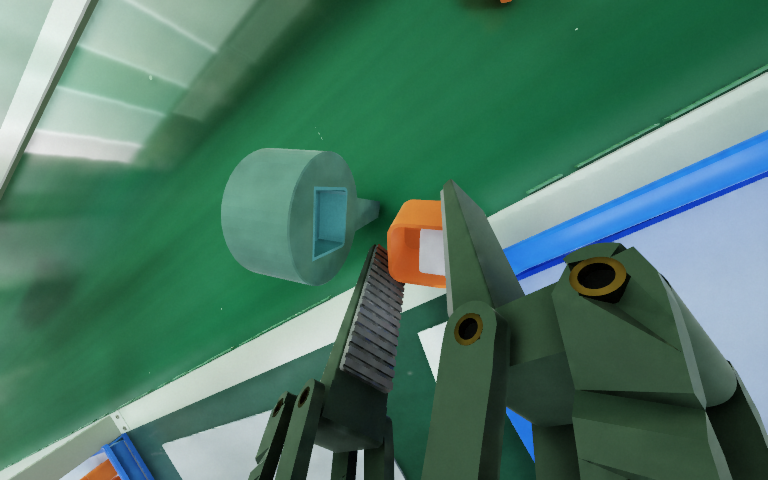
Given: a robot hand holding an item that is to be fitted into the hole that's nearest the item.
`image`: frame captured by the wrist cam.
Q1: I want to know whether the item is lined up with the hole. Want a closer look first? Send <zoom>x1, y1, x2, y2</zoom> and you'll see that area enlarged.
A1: <zoom>260, 150, 490, 380</zoom>
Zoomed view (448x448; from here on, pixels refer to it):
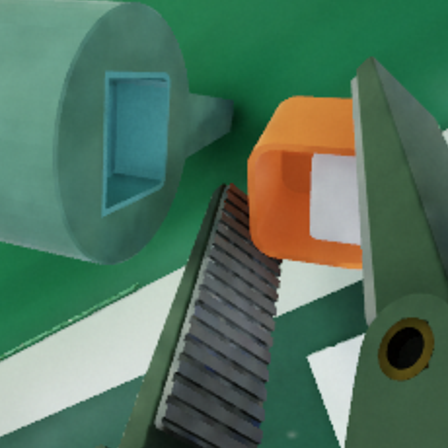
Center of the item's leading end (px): [264, 170]
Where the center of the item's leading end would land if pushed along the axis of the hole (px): [143, 151]

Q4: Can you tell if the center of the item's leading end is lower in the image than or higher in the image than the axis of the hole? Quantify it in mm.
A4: Lower, 3.8 mm
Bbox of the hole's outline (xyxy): [105, 78, 168, 209]
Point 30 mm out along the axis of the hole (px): [239, 152]
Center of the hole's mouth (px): [139, 138]
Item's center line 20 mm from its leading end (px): [338, 177]
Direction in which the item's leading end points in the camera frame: [-0.96, -0.10, 0.27]
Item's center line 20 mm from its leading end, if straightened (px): [338, 181]
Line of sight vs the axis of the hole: 62 degrees
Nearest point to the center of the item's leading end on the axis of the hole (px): [263, 155]
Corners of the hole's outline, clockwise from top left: [108, 78], [168, 78], [163, 182], [105, 209]

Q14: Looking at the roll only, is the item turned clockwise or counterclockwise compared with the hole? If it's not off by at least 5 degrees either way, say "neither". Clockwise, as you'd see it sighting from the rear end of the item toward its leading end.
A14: Counterclockwise

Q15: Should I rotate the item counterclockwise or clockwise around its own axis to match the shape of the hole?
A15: Clockwise

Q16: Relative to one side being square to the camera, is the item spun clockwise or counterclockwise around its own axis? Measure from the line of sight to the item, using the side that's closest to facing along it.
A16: Counterclockwise

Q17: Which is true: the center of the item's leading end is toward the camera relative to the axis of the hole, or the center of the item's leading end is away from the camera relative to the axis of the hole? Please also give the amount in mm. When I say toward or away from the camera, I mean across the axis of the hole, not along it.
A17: Away, 3.3 mm

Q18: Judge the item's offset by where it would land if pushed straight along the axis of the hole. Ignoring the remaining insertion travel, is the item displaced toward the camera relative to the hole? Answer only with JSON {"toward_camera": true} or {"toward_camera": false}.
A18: {"toward_camera": false}
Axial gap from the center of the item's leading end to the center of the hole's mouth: 36.7 mm
